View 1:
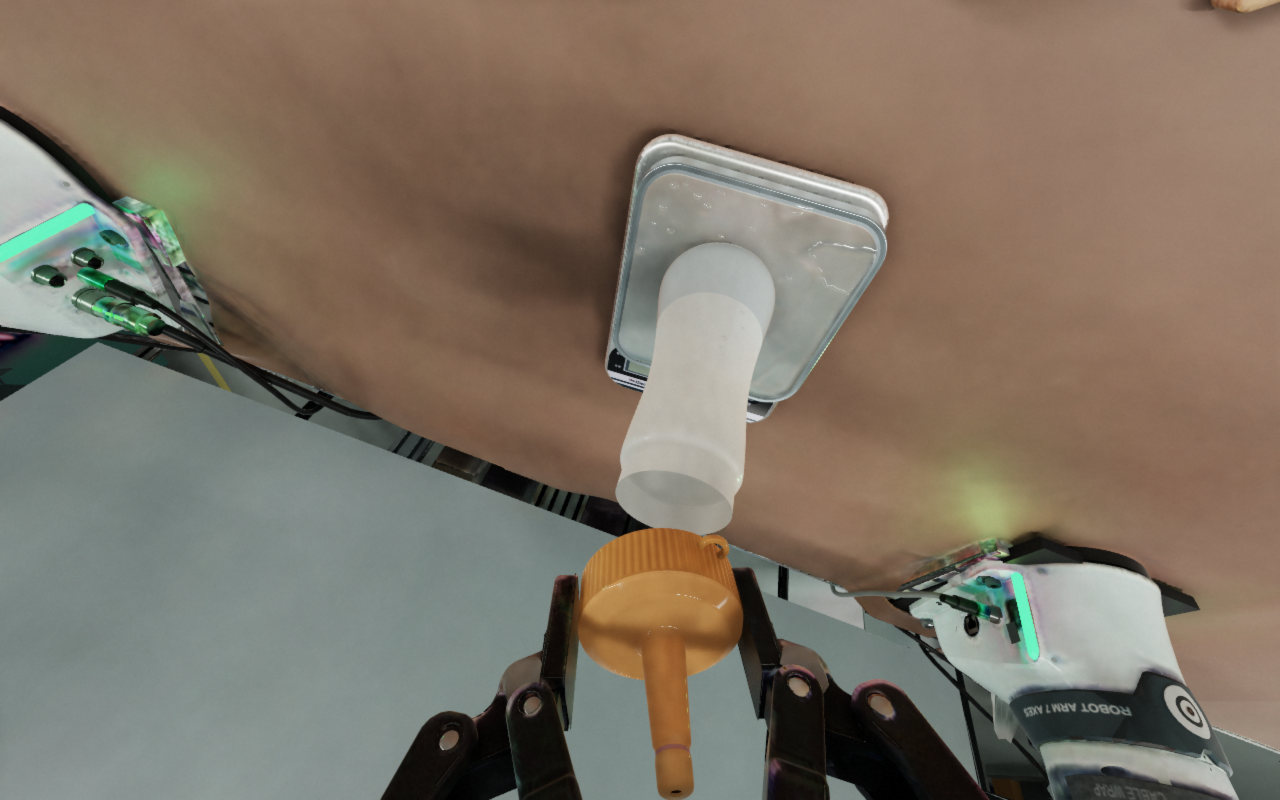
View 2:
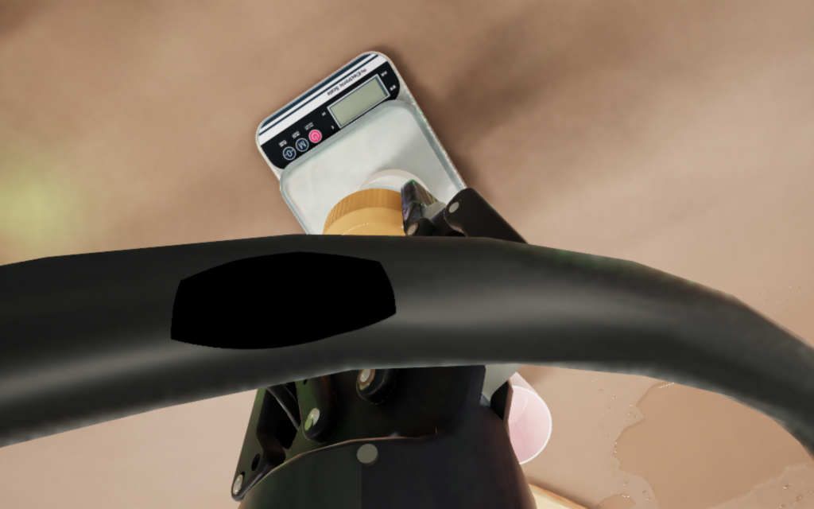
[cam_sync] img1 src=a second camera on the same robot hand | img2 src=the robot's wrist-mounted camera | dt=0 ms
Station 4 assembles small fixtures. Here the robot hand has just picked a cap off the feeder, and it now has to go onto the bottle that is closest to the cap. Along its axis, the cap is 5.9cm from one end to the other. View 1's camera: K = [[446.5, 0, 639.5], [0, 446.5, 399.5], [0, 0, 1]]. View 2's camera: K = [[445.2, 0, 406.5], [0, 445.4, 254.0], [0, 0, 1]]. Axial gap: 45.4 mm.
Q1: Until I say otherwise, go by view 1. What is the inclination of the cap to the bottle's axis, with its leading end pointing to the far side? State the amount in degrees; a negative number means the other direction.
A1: 22
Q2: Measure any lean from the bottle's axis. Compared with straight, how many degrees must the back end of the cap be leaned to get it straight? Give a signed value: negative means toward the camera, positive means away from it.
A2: +22°
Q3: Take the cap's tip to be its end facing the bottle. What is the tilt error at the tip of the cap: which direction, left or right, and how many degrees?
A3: Left, 14°
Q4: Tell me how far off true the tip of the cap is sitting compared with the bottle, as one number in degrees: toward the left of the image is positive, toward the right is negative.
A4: 14°
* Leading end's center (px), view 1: (657, 584)
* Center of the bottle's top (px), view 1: (677, 477)
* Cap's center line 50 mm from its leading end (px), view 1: (672, 748)
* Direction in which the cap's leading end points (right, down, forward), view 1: [-0.04, -0.46, 0.89]
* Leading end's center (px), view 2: (378, 237)
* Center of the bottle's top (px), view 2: (384, 225)
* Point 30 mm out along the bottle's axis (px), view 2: (381, 231)
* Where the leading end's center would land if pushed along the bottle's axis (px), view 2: (384, 227)
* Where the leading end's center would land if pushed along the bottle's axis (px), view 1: (680, 477)
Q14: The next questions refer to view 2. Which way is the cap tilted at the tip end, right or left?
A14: Left
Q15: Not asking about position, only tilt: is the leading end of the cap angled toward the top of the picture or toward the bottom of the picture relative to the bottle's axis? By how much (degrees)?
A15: Up, 25°
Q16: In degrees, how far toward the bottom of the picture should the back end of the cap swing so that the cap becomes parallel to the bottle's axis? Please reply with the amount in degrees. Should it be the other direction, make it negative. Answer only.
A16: -25
